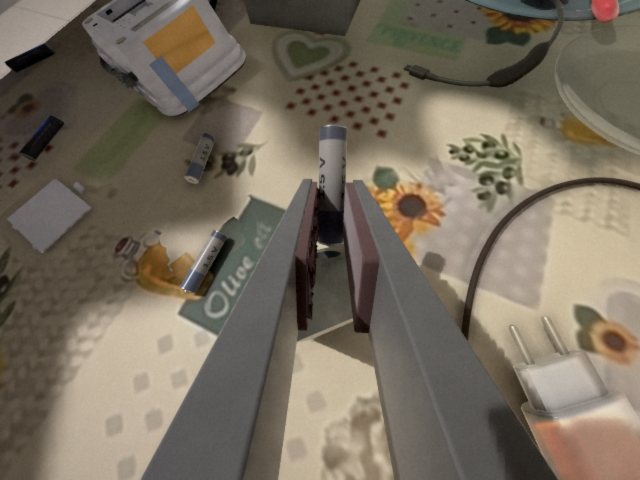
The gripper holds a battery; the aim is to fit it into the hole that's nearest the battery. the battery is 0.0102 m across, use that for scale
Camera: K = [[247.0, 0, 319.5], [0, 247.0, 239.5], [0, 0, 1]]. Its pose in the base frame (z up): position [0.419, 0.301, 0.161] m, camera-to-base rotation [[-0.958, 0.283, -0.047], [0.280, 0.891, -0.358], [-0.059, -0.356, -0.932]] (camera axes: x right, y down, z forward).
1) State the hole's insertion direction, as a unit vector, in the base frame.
[0.19, 0.82, -0.54]
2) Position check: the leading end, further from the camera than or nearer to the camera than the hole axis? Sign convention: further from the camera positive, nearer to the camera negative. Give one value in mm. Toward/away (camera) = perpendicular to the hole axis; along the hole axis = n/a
-0.2
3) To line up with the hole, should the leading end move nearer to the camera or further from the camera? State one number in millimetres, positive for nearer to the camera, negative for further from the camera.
-0.2
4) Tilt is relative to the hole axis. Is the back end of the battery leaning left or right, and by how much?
Right, 5.4°
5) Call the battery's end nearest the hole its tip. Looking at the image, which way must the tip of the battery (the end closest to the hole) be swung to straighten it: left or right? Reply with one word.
right
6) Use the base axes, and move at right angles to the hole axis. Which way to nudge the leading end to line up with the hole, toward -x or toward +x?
+x
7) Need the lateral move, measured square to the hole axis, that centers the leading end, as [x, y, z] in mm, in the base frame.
[1.9, -0.6, -0.2]
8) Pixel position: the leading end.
[330, 246]
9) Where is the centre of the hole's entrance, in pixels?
[326, 254]
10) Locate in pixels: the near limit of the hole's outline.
[326, 258]
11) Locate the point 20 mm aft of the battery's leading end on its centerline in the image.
[331, 194]
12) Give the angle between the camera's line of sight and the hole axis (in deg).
75.2
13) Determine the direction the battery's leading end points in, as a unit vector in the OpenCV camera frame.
[-0.01, 0.98, 0.19]
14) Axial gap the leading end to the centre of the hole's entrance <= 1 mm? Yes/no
No
